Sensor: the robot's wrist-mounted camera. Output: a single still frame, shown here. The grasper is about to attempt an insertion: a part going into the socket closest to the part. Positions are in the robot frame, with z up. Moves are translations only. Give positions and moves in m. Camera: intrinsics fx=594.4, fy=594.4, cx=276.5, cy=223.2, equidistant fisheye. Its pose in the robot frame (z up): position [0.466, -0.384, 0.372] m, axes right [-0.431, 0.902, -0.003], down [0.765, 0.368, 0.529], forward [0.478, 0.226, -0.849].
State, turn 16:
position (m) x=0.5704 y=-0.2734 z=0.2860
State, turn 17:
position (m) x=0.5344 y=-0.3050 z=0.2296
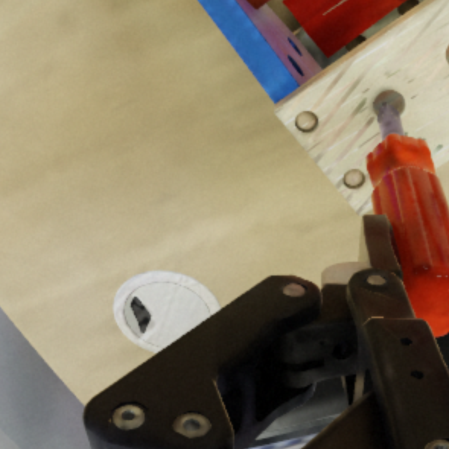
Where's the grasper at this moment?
x=0.5344 y=-0.3050 z=0.2296

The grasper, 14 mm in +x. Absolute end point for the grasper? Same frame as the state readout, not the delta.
x=0.5484 y=-0.3050 z=0.2296

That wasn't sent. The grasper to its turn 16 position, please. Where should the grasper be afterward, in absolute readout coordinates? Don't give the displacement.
x=0.5704 y=-0.2734 z=0.2860
